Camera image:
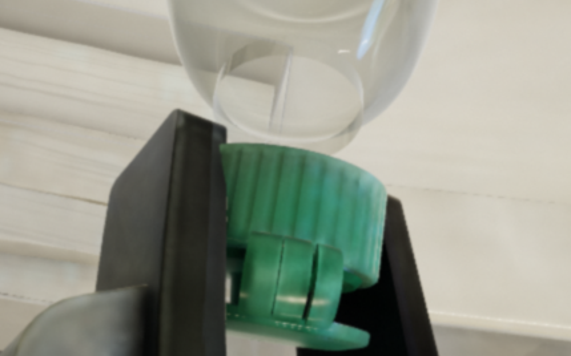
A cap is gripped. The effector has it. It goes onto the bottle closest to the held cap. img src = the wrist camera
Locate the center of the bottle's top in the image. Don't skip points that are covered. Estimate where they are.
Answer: (288, 95)

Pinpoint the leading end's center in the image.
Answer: (282, 182)

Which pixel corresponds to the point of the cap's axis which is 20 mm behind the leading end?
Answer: (259, 324)

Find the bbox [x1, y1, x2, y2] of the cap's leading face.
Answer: [181, 141, 387, 212]

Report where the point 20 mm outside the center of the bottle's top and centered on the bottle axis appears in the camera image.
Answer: (277, 196)

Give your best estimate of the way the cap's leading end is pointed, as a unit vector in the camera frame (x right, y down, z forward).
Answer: [0.16, -0.93, 0.34]

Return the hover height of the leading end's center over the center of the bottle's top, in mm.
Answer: 15 mm

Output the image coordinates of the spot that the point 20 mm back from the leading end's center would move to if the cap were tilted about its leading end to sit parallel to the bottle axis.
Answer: (269, 312)

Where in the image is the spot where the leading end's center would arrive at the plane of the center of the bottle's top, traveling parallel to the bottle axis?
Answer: (289, 108)

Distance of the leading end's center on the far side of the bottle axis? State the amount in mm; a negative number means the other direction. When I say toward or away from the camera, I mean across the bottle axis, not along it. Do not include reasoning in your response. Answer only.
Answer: 3

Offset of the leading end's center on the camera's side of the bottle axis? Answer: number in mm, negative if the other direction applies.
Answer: -3

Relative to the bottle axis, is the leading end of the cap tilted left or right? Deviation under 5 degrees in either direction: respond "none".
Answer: none

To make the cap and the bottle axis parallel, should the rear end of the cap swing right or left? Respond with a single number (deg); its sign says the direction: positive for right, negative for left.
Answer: 3

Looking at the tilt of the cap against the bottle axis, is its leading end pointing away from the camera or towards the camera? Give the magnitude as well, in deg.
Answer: Towards, 20 degrees

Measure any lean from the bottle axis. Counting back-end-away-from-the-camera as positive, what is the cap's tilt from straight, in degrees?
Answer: 20 degrees

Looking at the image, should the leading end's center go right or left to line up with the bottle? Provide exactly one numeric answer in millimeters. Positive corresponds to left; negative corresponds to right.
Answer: 0
